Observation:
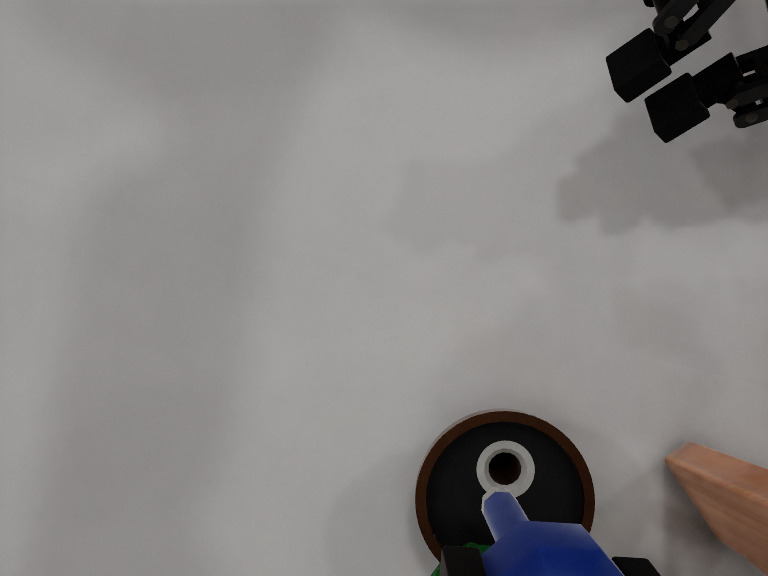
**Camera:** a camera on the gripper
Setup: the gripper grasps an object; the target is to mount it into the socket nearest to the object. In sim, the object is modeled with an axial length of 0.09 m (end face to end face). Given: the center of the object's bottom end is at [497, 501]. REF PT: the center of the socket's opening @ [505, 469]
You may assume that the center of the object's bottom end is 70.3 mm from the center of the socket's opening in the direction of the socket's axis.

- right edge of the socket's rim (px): [525, 469]
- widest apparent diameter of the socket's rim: 40 px
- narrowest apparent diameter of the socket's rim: 39 px
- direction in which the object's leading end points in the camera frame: [-0.03, -0.06, 1.00]
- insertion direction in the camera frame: [0.04, 0.04, 1.00]
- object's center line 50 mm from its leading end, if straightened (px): [517, 544]
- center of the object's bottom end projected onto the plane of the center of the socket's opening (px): [479, 463]

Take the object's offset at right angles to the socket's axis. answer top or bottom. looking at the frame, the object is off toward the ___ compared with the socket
top

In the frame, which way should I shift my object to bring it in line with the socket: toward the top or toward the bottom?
bottom

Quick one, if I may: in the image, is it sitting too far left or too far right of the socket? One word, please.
left

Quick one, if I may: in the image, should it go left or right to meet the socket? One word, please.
right

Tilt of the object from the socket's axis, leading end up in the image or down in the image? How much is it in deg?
up, 6°

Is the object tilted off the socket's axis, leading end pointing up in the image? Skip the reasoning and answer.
yes

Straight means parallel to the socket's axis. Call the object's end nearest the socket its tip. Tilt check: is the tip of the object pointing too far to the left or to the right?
left
